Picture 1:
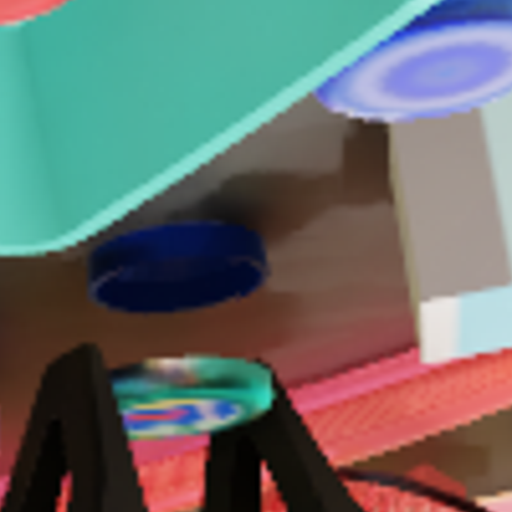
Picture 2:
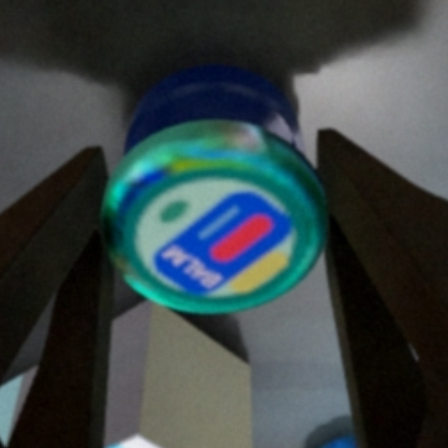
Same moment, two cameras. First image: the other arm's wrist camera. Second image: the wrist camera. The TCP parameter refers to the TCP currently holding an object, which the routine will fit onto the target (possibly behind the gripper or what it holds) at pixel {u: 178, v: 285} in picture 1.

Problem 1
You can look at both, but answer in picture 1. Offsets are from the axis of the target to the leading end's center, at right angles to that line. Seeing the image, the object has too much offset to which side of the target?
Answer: The left

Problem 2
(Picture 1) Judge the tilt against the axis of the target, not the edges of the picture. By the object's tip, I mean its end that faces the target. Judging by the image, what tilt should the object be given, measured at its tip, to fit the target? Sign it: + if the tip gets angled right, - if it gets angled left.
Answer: -2°

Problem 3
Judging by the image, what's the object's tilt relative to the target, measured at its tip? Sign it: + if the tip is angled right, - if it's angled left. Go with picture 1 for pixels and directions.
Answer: 2°

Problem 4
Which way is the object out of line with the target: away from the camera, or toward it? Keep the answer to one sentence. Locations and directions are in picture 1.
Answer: It is out of line away from the camera.

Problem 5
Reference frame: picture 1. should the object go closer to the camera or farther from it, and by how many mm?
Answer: closer to the camera, 3 mm
